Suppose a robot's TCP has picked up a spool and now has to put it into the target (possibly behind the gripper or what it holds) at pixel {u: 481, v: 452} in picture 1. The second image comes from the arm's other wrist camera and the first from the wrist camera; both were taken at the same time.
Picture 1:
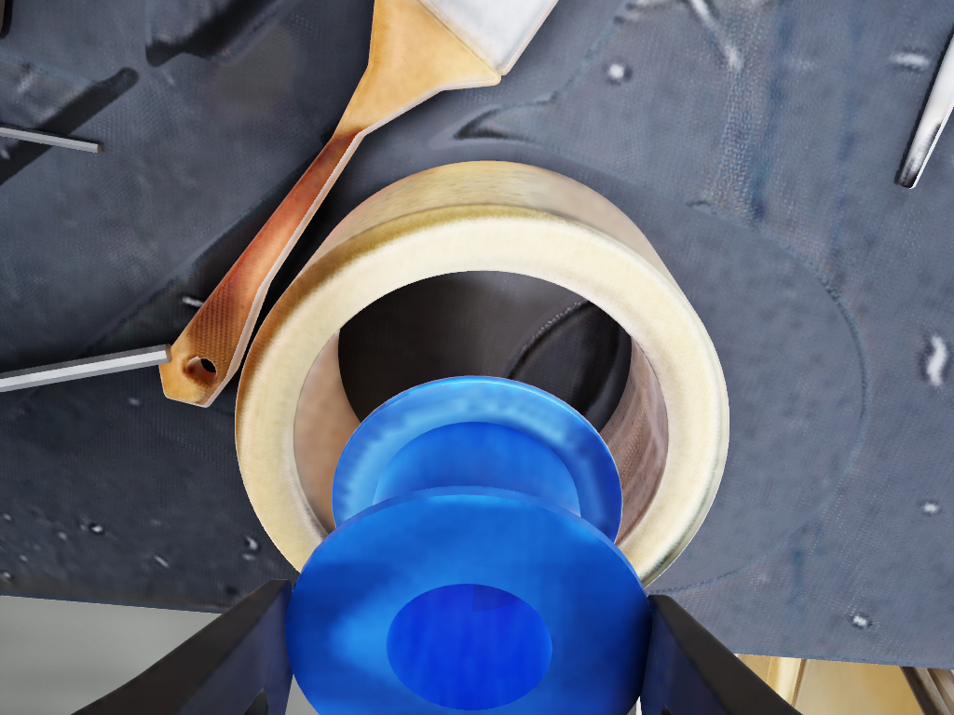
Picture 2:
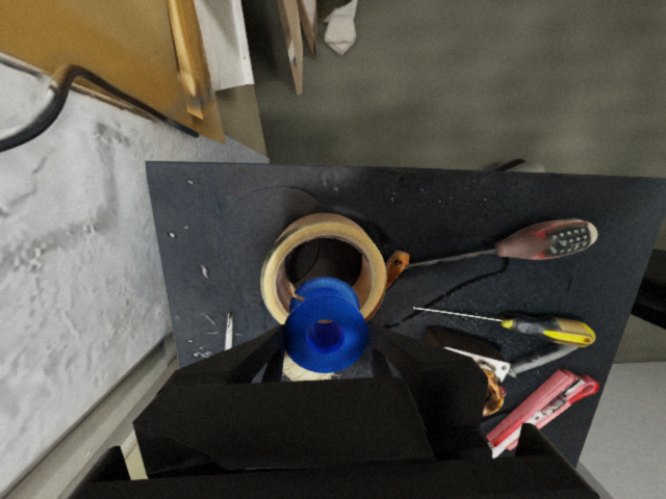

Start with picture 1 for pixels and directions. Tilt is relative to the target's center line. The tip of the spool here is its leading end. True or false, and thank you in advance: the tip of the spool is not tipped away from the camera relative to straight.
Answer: True
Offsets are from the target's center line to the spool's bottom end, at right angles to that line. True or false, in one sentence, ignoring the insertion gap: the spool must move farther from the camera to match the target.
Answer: True, it must move farther from the camera.
